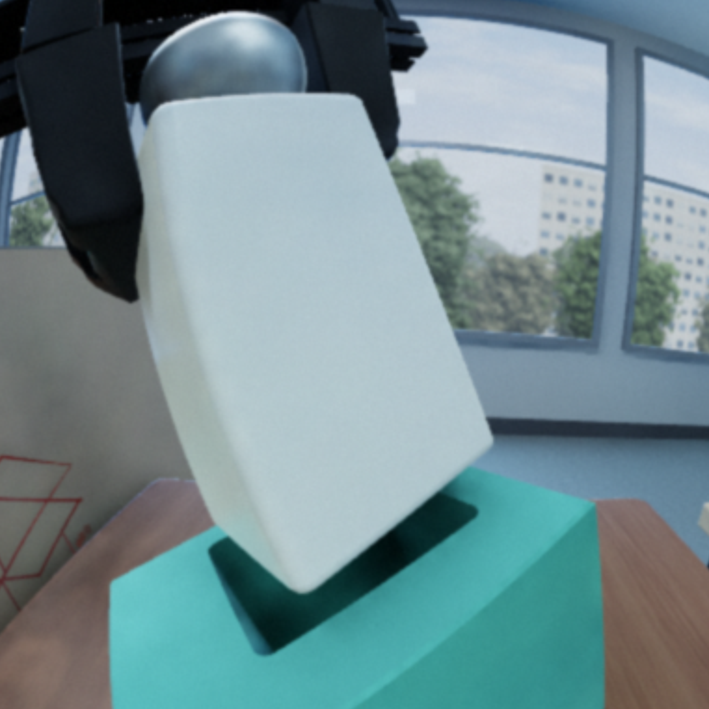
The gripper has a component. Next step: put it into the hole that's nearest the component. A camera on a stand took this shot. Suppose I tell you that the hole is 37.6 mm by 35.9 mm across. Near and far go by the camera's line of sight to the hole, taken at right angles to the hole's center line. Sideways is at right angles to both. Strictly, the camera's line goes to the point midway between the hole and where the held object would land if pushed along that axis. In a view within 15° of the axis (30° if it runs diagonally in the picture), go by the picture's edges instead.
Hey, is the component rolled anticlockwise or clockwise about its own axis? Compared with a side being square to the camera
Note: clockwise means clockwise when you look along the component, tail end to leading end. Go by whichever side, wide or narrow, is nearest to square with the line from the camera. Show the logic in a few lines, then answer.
Across its leading end, its midline runs from [247, 556] to [422, 436]
Square to the camera, that would run from [239, 534] to [447, 444]
So it's rolled about 25° anticlockwise
So: anticlockwise
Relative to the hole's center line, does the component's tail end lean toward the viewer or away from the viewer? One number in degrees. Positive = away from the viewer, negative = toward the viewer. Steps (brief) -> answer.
If it were straight, the component would be seen about 65° from end-on
It's seen about 66° from end-on
Its tail end leans 66 - 65 = 1° away from the viewer, so its leading end points toward the viewer
So: 1
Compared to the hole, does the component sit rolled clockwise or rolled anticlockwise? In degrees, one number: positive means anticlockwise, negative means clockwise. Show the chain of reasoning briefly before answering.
Across its leading end, its midline runs from [247, 556] to [422, 436]
Matched to the hole, that would run from [242, 550] to [431, 438]
So it's rolled about 8° anticlockwise
So: 8
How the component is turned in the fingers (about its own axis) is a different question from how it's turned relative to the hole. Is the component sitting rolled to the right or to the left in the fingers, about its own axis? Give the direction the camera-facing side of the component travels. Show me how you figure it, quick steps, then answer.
Across its leading end, its midline runs from [247, 556] to [422, 436]
Square in the fingers, that would run from [241, 549] to [432, 438]
So it's rolled about 9° to the right
So: right
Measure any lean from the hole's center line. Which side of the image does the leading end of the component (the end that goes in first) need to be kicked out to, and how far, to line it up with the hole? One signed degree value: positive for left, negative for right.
2°
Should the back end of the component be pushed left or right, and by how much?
Right, 2°
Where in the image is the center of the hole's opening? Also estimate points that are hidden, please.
[325, 535]
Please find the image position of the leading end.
[343, 490]
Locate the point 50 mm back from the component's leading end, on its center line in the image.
[235, 173]
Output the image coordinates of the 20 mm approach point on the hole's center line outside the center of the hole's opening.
[277, 422]
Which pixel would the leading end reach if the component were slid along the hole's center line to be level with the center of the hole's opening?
[356, 522]
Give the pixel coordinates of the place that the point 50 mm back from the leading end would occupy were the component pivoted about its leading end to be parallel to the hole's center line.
[246, 167]
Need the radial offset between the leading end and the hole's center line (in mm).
5.6 mm
